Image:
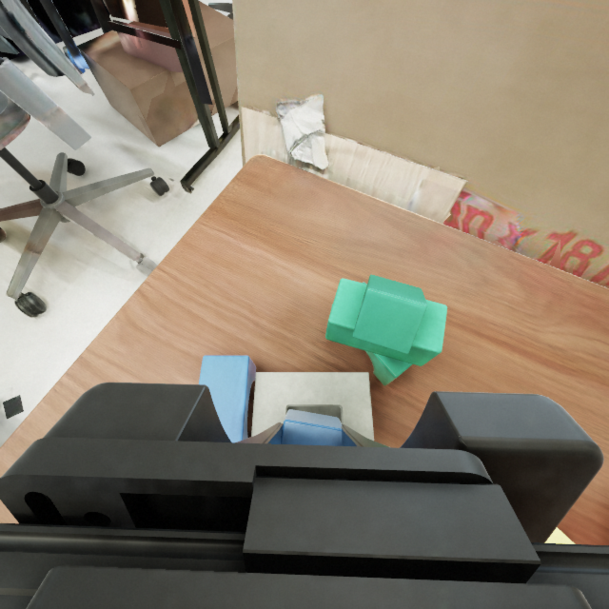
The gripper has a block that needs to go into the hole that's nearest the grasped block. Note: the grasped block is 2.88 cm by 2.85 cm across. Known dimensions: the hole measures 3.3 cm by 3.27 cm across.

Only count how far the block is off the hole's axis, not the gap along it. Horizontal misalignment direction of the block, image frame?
left

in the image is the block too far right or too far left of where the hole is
too far left

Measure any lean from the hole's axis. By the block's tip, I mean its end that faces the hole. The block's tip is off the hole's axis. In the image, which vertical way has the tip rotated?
Up

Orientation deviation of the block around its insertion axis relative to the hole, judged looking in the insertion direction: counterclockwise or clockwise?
clockwise

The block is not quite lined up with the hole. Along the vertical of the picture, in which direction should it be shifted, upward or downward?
Upward

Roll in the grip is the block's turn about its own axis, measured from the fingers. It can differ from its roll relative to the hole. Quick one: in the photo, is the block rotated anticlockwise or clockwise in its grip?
It's rotated clockwise in its grip.

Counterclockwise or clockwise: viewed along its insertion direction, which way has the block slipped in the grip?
It has slipped clockwise in the grip.

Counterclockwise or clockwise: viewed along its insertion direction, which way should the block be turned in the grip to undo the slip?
It should be turned counterclockwise in the grip.
